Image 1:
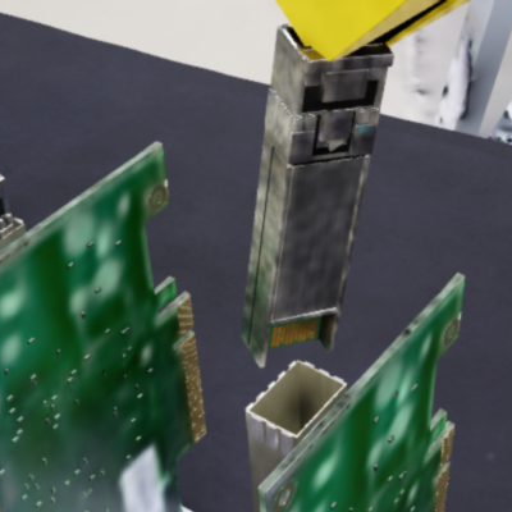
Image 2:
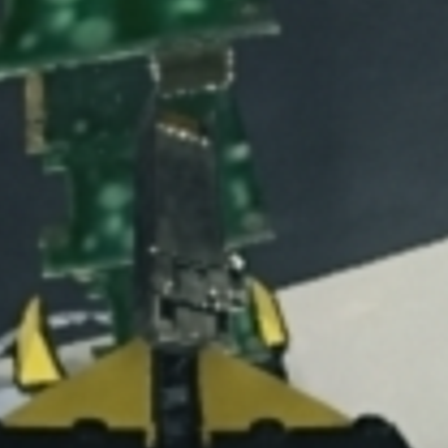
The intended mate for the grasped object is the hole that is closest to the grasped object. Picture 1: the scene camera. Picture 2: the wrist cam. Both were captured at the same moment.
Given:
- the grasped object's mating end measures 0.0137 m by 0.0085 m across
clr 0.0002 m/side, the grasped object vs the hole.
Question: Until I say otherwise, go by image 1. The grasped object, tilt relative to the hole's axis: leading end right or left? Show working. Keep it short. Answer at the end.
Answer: Leading end at (286, 347)
50 mm back along its center line: (328, 81)
If it were straight, that would be at (276, 86)
The difference has a component of 51.9 px right
At about 7.27 px/mm, that's 51.9 / 7.27 = 7.1 mm
Its tail end leans asin(7.1 / 50) = 8° that way, so its leading end points left
So: Left

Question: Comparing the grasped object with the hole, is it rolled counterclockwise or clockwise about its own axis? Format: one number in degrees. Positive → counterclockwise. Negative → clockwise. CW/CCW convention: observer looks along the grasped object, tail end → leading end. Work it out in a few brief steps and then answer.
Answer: Across its leading end, its midline runs from (248, 355) to (323, 340)
Matched to the hole, that would run from (262, 368) to (309, 328)
So it's rolled about 30° clockwise
So: -30

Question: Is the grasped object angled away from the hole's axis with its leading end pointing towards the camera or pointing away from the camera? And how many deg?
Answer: Towards, 2°

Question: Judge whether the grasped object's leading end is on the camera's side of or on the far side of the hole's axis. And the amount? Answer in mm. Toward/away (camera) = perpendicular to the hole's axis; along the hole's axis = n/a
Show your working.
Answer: Image 1: leading end at (286, 347), hole at (297, 397)
Image 2: leading end at (175, 111), hole at (193, 72)
Let g be the gap along the axis, d the offset away from image 1's camera, and s the offset to the right in image 1
s ≈ -1.5 mm
In image 1 it looks 8.4 mm out along the axis: 0.68 g + 0.73 d = 8.4
In image 2 it looks -5.3 mm across the axis (right is positive): -0.85 d - 0.53 s = -5.3
Solving: g = 4.7 mm, d = 7.2 mm
So: Far side, 7.2 mm

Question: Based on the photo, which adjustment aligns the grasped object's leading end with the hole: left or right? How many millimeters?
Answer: Right, 1.5 mm

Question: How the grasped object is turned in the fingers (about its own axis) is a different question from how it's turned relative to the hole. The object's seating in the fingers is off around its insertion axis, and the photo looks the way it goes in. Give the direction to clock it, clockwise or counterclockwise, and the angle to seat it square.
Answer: counterclockwise, 23°
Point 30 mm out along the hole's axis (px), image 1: (292, 259)
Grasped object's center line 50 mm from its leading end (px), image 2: (182, 327)
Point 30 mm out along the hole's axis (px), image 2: (222, 190)
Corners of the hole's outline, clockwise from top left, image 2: (156, 60), (227, 48), (229, 83), (161, 94)
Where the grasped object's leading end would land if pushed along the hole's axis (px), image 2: (172, 95)
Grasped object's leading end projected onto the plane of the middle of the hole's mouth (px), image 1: (287, 367)

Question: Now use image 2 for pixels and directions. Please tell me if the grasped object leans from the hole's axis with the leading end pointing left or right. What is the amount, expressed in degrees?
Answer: Right, 7°

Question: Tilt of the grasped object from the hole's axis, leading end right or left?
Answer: Right

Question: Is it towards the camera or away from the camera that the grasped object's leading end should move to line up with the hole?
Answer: Towards

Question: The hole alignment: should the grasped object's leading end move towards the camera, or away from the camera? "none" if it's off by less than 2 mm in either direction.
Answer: Towards
